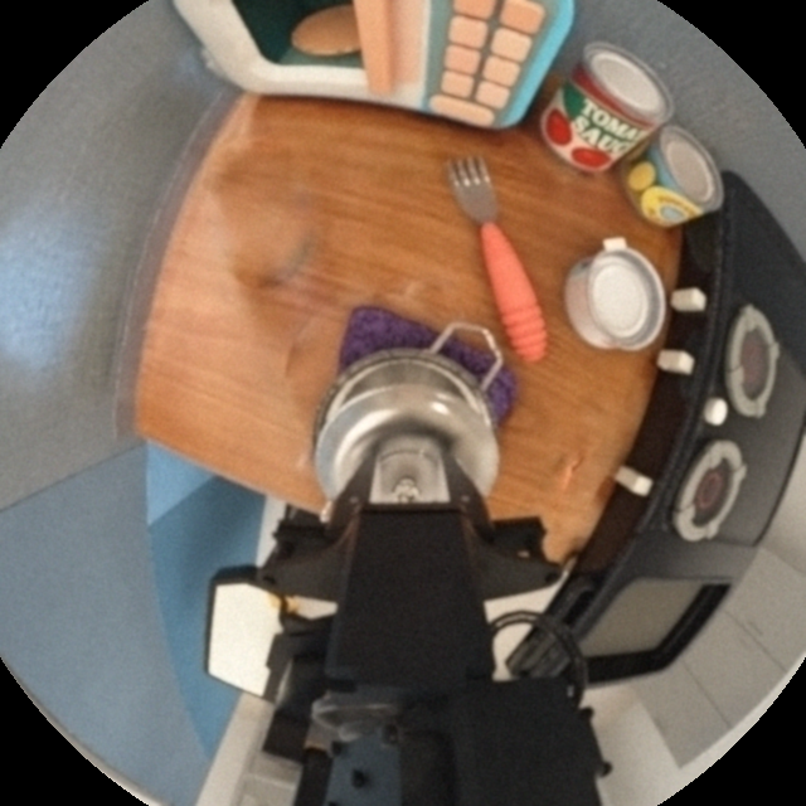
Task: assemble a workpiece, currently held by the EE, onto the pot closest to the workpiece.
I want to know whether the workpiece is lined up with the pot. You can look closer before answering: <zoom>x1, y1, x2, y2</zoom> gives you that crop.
<zoom>260, 250, 640, 630</zoom>
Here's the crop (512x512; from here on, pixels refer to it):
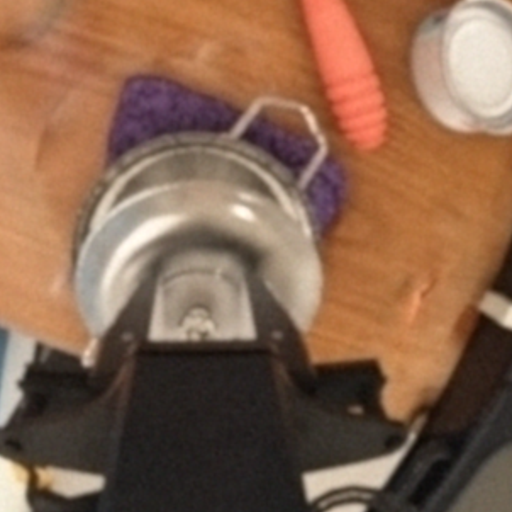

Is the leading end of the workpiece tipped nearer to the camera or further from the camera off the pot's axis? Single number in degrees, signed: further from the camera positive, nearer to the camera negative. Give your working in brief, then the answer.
If it were straight, the workpiece would be seen about 21° from end-on
It's seen about 36° from end-on
Its tail end leans 36 - 21 = 15° further from the camera, so its leading end points nearer to the camera
=> -15

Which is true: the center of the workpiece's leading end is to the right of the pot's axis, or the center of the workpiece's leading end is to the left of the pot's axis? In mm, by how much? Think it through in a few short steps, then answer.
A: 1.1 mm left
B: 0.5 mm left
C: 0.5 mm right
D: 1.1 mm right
Leading end at [198, 297], pot at [195, 264]
Gap along the axis ≈ 11.4 mm
Pushed straight on, it lands at [198, 286]
Its miss has a component of 2.7 px to the right
Scale that way ≈ 2.46 px/mm
Offset = 2.7 / 2.46 = 1.1 mm
=> D

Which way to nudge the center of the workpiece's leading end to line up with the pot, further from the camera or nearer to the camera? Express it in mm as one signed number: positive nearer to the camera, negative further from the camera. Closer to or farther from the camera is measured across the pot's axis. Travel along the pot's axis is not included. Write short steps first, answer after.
Leading end at [198, 297], pot at [195, 264]
Gap along the axis ≈ 11.4 mm
Pushed straight on, it lands at [198, 286]
Its miss has a component of 22.1 px further from the camera
Scale that way ≈ 2.33 px/mm
Offset = 22.1 / 2.33 = 9.5 mm
=> +9.5
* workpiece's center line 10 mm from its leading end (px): [198, 312]
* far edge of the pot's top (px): [195, 375]
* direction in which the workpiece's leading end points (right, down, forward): [0.01, -0.40, 0.91]
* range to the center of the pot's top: 17.9 cm
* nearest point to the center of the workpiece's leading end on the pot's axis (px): [195, 273]
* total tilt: 14°
